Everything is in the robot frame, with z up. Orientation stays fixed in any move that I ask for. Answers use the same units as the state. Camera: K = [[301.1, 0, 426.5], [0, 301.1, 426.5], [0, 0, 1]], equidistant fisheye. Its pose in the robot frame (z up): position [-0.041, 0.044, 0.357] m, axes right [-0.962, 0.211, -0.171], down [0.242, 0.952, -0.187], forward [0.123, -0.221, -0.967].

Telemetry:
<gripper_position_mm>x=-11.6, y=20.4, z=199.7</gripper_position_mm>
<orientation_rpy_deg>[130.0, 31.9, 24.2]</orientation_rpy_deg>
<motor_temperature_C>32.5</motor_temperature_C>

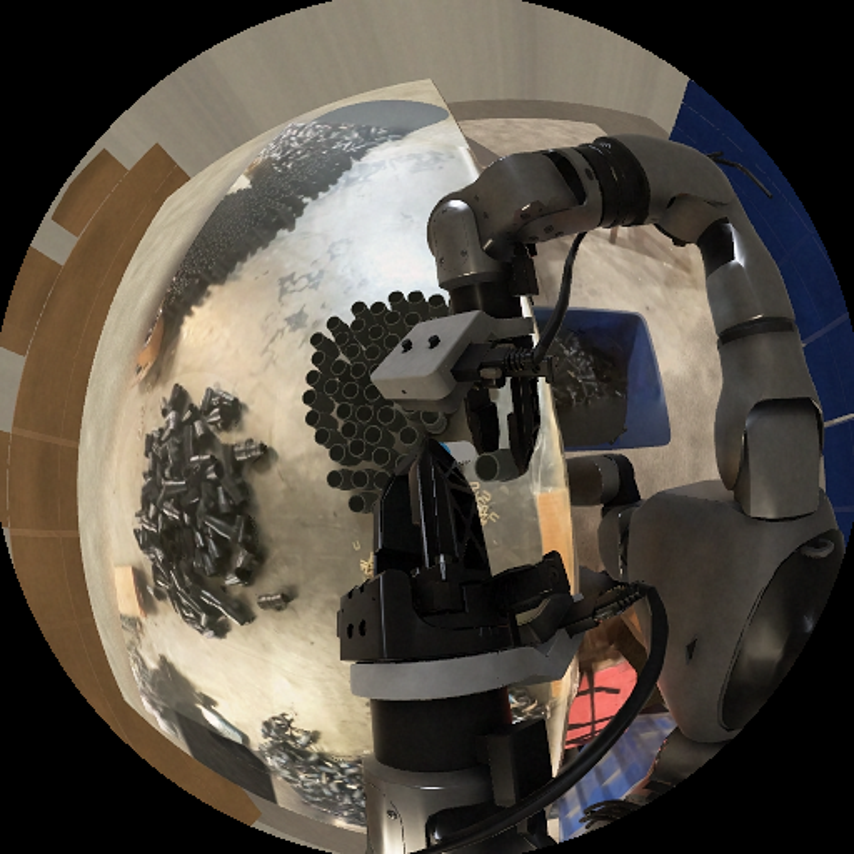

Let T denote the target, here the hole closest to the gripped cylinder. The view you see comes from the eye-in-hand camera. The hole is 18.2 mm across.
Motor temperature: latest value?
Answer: 32.5 C
